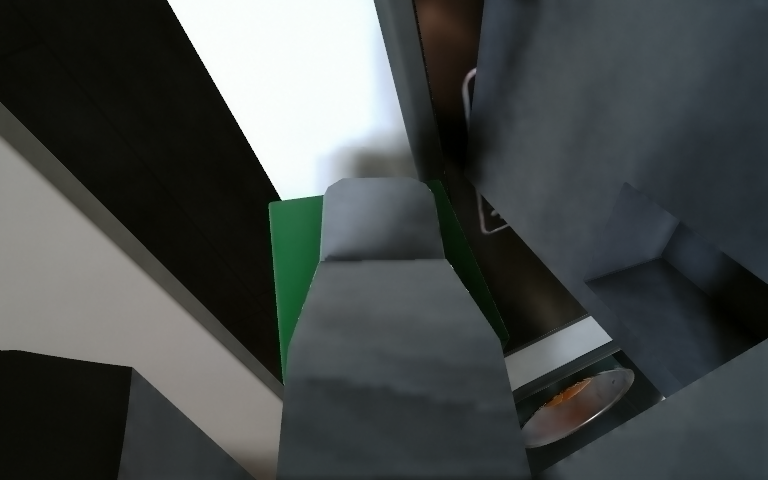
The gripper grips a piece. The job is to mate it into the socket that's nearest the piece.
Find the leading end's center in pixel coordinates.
(459, 284)
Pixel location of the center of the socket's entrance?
(681, 307)
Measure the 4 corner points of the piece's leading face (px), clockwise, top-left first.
(440, 178), (511, 337), (478, 394), (426, 251)
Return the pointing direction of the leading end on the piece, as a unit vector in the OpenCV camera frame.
[0.97, -0.15, 0.17]
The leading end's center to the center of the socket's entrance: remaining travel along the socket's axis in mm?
28 mm
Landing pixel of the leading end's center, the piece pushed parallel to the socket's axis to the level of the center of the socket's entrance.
(568, 251)
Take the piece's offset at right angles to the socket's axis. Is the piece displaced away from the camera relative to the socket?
Yes
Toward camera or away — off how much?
22 mm away from the camera.
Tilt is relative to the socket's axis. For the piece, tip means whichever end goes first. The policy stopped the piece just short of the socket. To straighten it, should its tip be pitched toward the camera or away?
Its tip should be pitched away from the camera.
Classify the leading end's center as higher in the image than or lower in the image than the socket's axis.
Higher
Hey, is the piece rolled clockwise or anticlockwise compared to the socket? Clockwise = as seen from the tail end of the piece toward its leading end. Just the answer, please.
Clockwise
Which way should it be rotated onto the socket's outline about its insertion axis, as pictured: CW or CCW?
CCW
